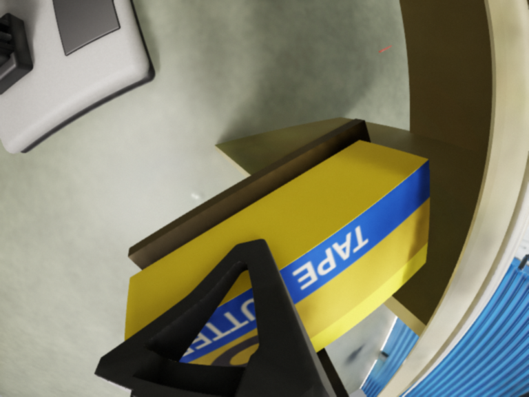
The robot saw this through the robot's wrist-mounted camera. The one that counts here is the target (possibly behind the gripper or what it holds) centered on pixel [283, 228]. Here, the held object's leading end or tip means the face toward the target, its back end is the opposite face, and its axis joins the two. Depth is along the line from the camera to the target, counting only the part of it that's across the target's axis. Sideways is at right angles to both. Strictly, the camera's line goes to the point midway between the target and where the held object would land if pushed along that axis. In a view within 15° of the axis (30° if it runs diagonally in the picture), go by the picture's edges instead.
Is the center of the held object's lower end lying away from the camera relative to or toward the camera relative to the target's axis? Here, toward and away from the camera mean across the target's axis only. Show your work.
Leading end at [276, 254], target at [283, 228]
Gap along the axis ≈ 10.3 mm
Pushed straight on, it lands at [269, 246]
Its miss has a component of 5.0 px away from the camera
Scale that way ≈ 1.09 px/mm
Offset = 5.0 / 1.09 = 4.6 mm
Answer: Away
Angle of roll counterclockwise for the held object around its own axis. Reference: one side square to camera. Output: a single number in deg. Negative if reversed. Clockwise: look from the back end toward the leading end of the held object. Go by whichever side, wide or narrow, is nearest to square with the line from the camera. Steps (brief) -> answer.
Across its leading end, its midline runs from [170, 315] to [370, 190]
Square to the camera, that would run from [179, 322] to [367, 179]
So it's rolled about 7° clockwise
Answer: -7
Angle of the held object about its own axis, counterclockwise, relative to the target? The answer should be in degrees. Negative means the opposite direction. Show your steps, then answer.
Across its leading end, its midline runs from [170, 315] to [370, 190]
Matched to the target, that would run from [170, 314] to [370, 191]
So it's rolled about 1° counterclockwise
Answer: 1
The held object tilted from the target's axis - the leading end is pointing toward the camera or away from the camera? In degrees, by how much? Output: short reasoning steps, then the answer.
Leading end at [276, 254]
50 mm back along its center line: [315, 304]
If it were straight, that would be at [316, 305]
The difference has a component of 1.4 px toward the camera
At about 0.97 px/mm, that's 1.4 / 0.97 = 1.4 mm
Its back end leans asin(1.4 / 50) = 2° that way, so its leading end points away from the camera
Answer: 2 degrees away
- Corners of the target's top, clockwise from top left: [128, 256], [370, 116], [383, 204], [199, 324]
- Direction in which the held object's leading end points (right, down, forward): [-0.37, -0.35, 0.86]
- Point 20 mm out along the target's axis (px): [297, 243]
